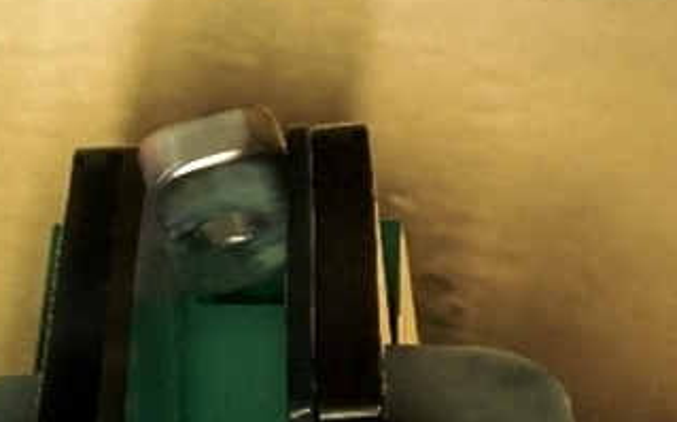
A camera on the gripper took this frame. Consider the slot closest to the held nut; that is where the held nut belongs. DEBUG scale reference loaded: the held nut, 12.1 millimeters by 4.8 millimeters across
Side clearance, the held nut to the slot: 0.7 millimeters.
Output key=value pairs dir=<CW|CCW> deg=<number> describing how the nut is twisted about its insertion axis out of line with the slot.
dir=CCW deg=18
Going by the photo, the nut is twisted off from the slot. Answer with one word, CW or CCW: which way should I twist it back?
CW
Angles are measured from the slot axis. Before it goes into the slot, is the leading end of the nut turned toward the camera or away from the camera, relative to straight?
away
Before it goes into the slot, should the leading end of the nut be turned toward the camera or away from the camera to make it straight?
toward
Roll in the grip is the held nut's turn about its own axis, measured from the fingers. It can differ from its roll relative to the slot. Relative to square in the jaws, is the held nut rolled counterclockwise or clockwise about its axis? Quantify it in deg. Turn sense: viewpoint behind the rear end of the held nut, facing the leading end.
counterclockwise, 12°
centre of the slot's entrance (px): (267, 276)
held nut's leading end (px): (239, 265)
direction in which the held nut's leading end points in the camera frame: [0.12, 0.48, 0.87]
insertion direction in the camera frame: [0.14, 0.56, 0.81]
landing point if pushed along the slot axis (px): (244, 284)
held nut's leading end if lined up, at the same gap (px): (262, 258)
